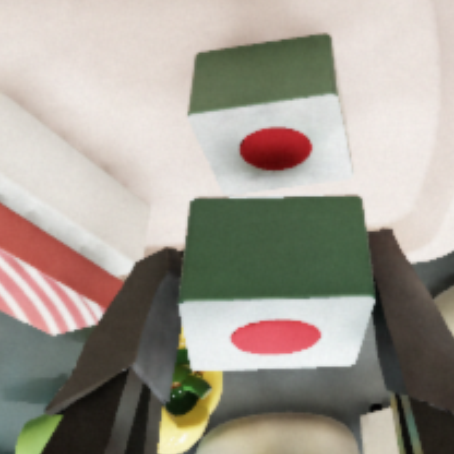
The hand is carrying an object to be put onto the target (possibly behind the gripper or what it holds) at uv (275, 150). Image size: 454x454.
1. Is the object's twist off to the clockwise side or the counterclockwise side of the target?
clockwise
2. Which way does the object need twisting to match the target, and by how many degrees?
Counterclockwise, 12°
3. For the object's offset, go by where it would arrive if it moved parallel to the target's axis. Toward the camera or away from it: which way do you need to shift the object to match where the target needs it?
Toward
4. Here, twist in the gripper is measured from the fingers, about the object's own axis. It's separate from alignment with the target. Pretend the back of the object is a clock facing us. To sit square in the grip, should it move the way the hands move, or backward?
It should move backward, 7°.
